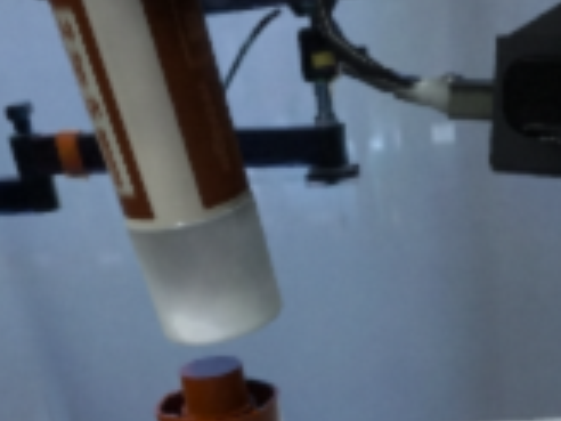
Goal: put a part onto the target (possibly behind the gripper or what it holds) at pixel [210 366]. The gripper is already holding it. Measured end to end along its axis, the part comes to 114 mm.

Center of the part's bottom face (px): (224, 319)
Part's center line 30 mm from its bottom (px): (155, 96)
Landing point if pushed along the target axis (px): (231, 357)
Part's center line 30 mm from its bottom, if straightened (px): (178, 90)
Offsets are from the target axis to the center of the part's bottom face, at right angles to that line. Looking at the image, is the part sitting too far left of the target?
No
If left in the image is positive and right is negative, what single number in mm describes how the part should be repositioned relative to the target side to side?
+3 mm
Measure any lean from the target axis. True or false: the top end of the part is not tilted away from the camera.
True
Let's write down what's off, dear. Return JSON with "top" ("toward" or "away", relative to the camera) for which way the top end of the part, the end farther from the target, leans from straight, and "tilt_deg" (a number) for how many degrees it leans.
{"top": "toward", "tilt_deg": 4}
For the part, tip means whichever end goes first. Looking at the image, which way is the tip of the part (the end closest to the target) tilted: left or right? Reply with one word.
right
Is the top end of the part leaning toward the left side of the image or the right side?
Left side
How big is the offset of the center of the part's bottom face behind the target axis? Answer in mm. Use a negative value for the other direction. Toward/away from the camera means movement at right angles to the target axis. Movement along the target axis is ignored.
+3
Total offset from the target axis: 4 mm
